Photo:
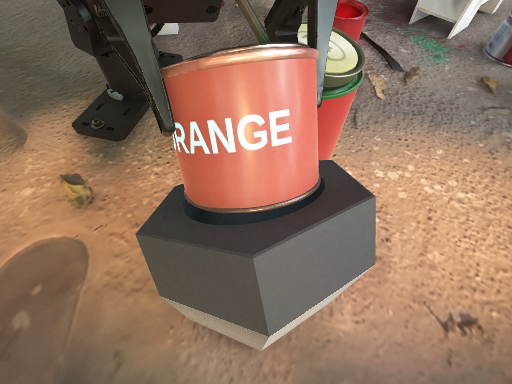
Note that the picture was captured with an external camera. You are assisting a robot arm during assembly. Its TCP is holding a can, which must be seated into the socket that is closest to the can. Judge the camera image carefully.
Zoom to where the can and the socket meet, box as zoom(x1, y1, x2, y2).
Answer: zoom(110, 0, 420, 310)
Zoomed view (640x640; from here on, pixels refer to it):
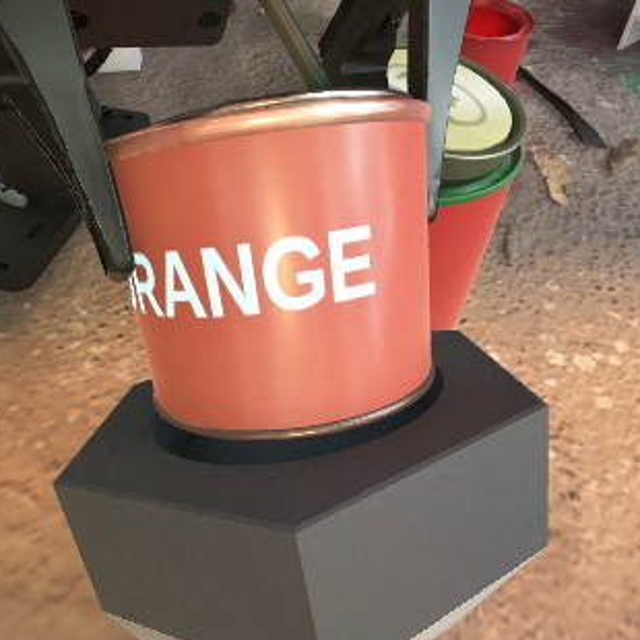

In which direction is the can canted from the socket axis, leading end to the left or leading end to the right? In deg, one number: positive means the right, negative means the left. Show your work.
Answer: Leading end at (293, 377)
50 mm back along its center line: (270, 194)
If it were straight, that would be at (259, 196)
The difference has a component of 11.2 px to the right
At about 3.91 px/mm, that's 11.2 / 3.91 = 2.9 mm
Its rear end leans asin(2.9 / 50) = 3° that way, so its leading end points to the left
=> -3

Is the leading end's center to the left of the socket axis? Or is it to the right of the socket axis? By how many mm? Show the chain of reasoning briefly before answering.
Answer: Leading end at (293, 377), socket at (294, 391)
Gap along the axis ≈ 4.3 mm
Pushed straight in, it lands at (295, 390)
Its miss has a component of 1.6 px to the right
Scale that way ≈ 3.4 px/mm
Offset = 1.6 / 3.4 = 0.5 mm
=> right, 0.5 mm
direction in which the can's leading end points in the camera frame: [0.11, 0.92, 0.38]
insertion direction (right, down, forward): [0.17, 0.92, 0.36]
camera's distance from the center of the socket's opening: 15.4 cm
